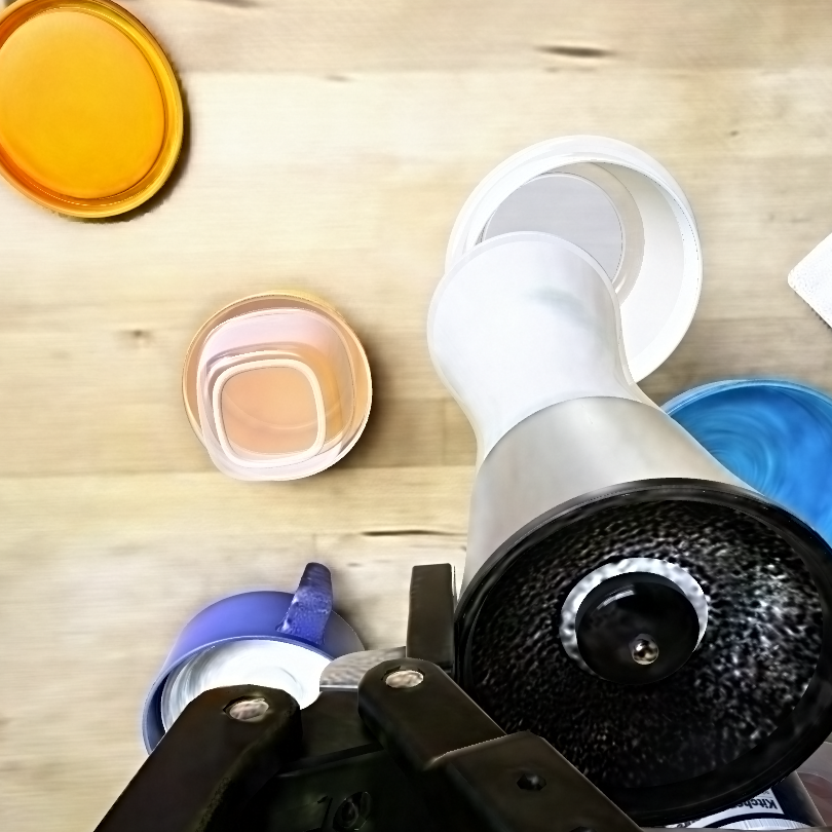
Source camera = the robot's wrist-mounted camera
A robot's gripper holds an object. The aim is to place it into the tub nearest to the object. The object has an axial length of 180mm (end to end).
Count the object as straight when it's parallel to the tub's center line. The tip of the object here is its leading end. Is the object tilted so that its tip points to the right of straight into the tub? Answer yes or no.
yes
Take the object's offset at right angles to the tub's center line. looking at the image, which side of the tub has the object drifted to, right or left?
left
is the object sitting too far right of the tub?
no
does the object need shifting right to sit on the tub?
yes
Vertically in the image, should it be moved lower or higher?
Higher
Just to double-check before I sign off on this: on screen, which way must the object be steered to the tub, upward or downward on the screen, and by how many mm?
Upward, 5.6 mm
